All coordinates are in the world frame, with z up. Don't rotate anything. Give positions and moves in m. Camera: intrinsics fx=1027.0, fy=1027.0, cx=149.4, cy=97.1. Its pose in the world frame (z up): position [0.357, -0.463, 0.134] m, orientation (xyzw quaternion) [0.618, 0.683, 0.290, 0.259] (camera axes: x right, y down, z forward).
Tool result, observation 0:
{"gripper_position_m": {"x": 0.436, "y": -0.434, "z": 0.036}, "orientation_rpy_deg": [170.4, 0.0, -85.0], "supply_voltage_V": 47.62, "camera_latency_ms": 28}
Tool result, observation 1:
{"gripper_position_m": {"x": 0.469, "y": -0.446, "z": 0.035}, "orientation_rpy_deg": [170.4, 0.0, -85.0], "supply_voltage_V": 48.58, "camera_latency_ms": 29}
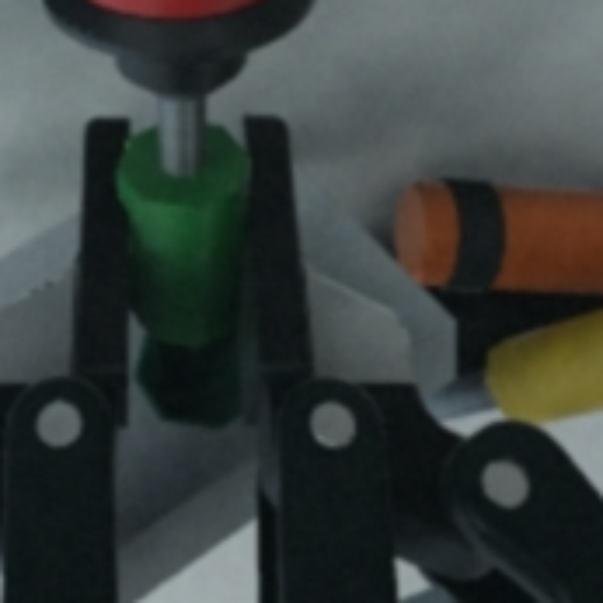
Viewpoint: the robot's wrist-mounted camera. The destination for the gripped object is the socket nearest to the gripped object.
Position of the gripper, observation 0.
{"x": 0.436, "y": -0.434, "z": 0.036}
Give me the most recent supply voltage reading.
48.58 V
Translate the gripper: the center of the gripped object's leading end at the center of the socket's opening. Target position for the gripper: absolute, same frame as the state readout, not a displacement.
{"x": 0.485, "y": -0.441, "z": 0.035}
